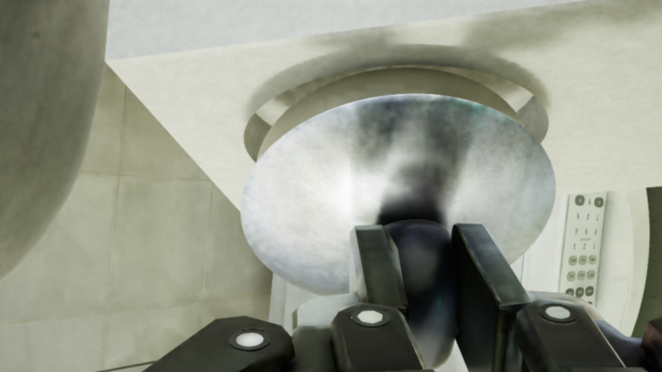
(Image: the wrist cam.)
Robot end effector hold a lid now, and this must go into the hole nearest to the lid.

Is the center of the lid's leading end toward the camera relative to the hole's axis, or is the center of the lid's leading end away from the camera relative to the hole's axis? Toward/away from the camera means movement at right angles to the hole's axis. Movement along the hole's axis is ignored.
toward
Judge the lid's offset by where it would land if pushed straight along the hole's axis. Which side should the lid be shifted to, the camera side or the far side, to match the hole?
The far side, 9.4 mm.
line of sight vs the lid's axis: 47°
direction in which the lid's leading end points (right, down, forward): [-0.05, -0.74, 0.67]
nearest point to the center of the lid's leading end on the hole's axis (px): (397, 188)
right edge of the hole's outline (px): (547, 132)
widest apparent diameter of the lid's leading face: 275 px
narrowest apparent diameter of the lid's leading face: 189 px
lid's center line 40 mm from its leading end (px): (410, 309)
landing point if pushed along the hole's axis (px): (390, 126)
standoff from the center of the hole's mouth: 13.3 mm
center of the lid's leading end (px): (392, 174)
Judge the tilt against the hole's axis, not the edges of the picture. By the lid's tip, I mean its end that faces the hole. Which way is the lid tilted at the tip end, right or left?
Left
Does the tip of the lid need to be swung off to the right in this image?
Yes.
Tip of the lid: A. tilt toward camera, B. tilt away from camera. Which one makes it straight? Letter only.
A
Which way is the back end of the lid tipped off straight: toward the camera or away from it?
The back end is tipped toward the camera.
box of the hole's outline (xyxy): [243, 65, 548, 195]
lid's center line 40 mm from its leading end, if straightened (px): (401, 335)
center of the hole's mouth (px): (394, 141)
